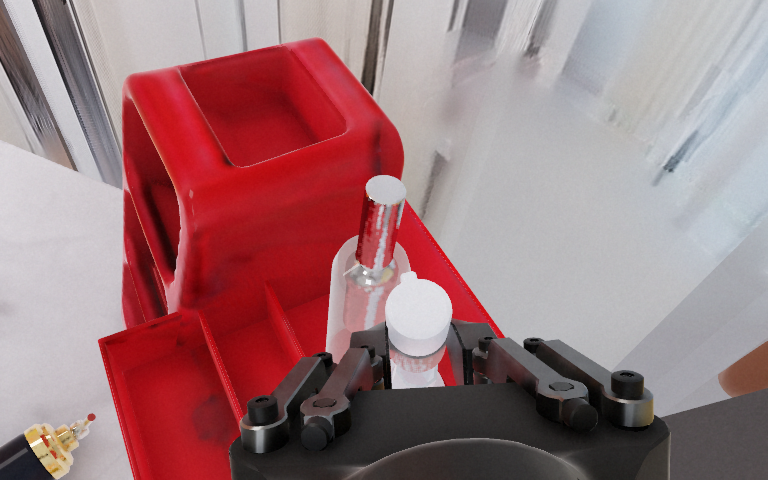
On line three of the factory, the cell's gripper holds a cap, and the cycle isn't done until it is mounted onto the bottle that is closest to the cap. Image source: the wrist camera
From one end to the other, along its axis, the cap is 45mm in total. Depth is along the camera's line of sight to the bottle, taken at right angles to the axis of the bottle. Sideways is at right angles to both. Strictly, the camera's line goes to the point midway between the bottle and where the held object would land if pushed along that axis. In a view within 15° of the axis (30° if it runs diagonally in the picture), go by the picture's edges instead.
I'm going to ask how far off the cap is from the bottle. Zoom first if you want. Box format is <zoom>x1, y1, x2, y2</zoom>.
<zoom>320, 220, 540, 440</zoom>
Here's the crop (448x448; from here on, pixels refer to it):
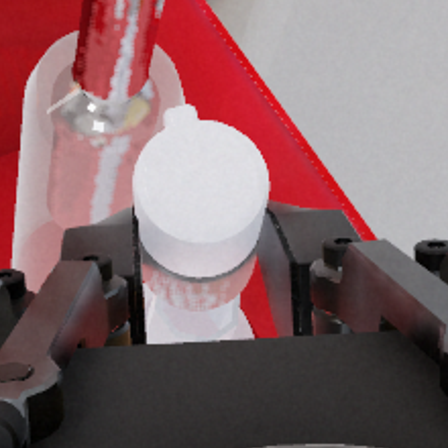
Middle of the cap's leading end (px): (195, 253)
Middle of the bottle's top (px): (197, 301)
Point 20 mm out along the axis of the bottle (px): (213, 260)
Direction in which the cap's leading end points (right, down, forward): [0.03, 0.46, 0.89]
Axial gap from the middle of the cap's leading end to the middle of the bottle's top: 21.2 mm
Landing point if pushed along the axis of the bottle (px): (180, 297)

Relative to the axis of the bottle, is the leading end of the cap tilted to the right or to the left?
Right

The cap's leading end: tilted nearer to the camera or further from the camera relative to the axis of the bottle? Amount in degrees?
Further, 13.3°

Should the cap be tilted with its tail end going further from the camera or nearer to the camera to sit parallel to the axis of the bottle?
Further
